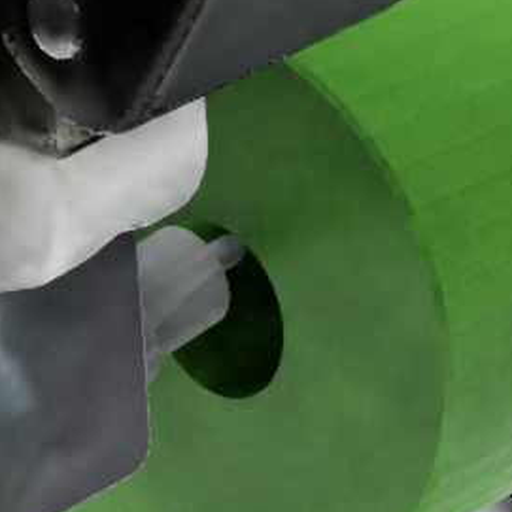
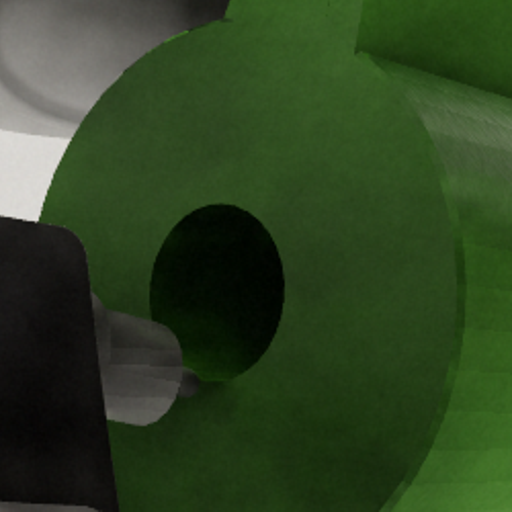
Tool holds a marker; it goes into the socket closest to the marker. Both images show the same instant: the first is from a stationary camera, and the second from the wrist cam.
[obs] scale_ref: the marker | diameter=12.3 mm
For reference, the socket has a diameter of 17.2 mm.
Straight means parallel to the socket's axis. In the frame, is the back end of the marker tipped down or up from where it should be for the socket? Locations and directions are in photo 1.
down
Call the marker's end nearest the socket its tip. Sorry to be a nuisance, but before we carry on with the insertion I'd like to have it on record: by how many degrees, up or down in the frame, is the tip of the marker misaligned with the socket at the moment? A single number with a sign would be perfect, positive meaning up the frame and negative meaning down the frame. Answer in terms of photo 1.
+8°
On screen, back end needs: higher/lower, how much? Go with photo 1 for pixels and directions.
Higher, 8°
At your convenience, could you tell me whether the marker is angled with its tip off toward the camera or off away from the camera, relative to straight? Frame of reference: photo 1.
Toward
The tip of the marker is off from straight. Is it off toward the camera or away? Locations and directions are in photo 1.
toward
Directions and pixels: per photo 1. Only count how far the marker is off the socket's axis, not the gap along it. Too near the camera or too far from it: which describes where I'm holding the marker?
Too near the camera.
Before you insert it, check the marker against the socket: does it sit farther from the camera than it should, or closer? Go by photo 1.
Closer
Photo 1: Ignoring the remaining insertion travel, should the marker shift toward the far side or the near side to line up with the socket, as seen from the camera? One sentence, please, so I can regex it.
It should shift toward the far side.
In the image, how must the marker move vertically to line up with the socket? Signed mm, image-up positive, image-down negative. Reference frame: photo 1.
-4.7 mm
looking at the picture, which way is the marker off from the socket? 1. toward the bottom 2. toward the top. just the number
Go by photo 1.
2
